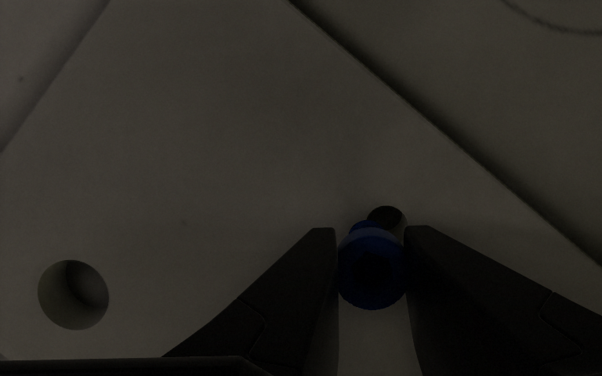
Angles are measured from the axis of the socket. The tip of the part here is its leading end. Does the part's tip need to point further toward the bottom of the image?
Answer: No
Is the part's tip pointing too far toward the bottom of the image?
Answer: Yes
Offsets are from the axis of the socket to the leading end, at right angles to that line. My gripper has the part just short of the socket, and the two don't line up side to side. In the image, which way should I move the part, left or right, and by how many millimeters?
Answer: Right, 4.1 mm
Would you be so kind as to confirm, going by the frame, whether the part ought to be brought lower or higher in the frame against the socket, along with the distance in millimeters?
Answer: Higher, 2.2 mm
